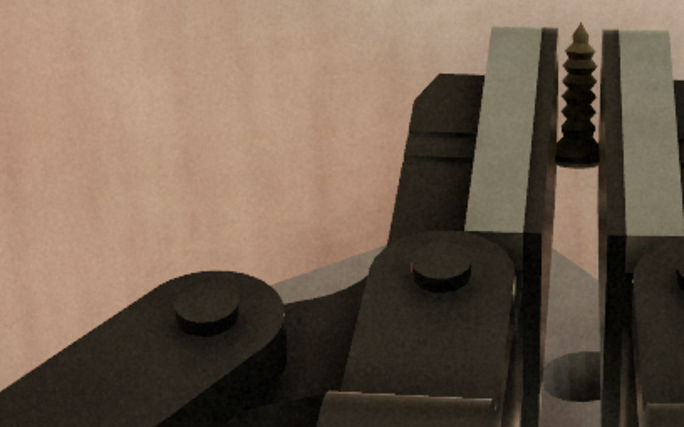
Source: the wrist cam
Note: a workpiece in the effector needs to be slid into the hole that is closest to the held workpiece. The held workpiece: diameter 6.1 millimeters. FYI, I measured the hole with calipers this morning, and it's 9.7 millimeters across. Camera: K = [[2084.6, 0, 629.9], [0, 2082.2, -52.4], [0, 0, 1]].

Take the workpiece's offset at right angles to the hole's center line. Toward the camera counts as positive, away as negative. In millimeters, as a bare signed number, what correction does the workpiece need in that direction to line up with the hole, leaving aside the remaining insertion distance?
2
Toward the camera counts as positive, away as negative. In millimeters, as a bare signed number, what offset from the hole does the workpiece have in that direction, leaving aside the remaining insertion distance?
-2
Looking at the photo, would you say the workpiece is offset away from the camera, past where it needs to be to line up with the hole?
Yes
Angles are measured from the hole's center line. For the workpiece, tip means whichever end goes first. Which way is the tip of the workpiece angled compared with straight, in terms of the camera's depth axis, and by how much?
Toward the camera, 15°
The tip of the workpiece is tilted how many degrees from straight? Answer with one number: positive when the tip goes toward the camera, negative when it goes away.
+15°
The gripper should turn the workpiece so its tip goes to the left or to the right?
So the tip goes to the right.
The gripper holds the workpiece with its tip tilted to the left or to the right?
The tip is tilted to the left.
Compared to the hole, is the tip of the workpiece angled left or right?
Left.
